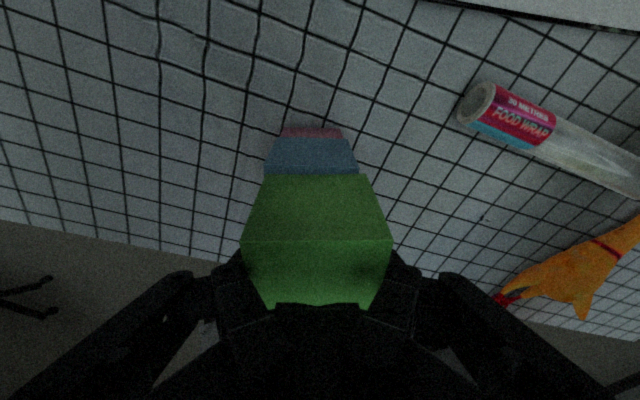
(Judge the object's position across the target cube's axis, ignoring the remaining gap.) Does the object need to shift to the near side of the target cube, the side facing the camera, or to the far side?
near
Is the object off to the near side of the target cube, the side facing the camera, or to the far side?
far
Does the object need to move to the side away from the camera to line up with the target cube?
No
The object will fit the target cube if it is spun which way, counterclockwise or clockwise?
clockwise
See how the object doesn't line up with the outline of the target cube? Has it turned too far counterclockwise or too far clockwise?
counterclockwise
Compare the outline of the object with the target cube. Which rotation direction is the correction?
Clockwise
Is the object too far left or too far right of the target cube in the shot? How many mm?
Right, 5 mm
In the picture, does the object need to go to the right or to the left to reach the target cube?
It needs to go to the left.
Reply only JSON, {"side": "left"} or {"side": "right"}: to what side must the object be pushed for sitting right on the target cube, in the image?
{"side": "left"}
